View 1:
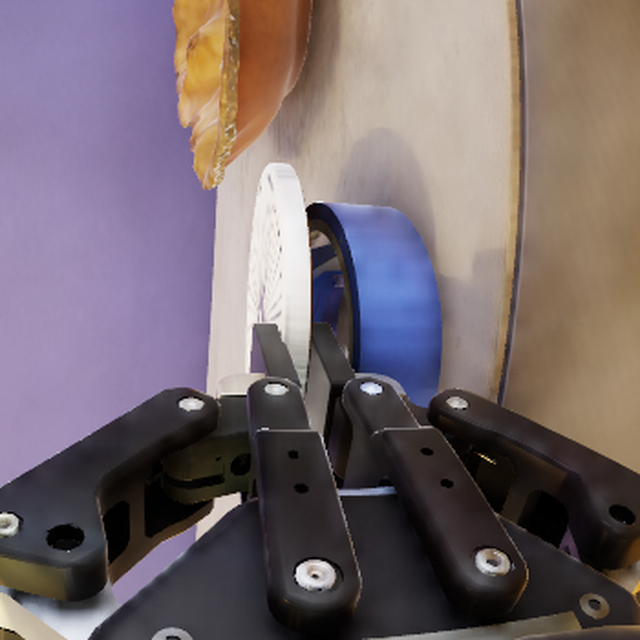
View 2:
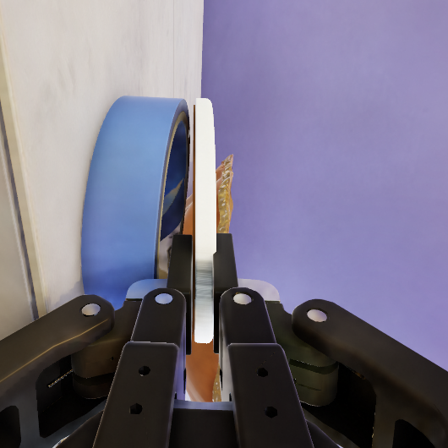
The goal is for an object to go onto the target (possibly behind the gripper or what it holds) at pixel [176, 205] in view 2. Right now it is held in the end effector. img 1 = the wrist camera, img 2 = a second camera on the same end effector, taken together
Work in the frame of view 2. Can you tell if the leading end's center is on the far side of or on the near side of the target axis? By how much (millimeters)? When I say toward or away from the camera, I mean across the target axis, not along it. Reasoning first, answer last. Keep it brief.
View 2: leading end at (192, 213), target at (176, 205)
View 1: leading end at (283, 318), target at (304, 343)
Let g be the gap along the axis, d the offset away from view 2's camera, and s the offset downward in view 2
s ≈ 2.8 mm
In view 2 it looks 7.6 mm out along the axis: 0.99 g + 0.12 d = 7.6
In view 1 it looks -8.2 mm across the axis (down is positive): -0.73 d - 0.68 s = -8.2
Solving: g = 6.6 mm, d = 8.6 mm
Answer: 8.6 mm to the far side

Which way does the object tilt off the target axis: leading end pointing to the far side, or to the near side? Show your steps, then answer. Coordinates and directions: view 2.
If it were straight, the object would be seen about 85° from end-on
It's seen about 90° from end-on
Its tail end leans 90 - 85 = 5° to the far side, so its leading end points to the near side
Answer: near side
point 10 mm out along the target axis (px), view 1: (276, 342)
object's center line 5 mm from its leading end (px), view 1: (269, 318)
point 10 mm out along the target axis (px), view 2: (199, 207)
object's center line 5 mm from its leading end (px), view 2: (204, 213)
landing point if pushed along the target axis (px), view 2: (178, 212)
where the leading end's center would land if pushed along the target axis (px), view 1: (301, 319)

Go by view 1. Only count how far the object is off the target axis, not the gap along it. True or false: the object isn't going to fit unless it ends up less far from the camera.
True

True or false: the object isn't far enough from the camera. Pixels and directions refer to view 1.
False

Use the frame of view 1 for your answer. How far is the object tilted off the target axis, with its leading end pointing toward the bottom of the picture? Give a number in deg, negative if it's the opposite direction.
0
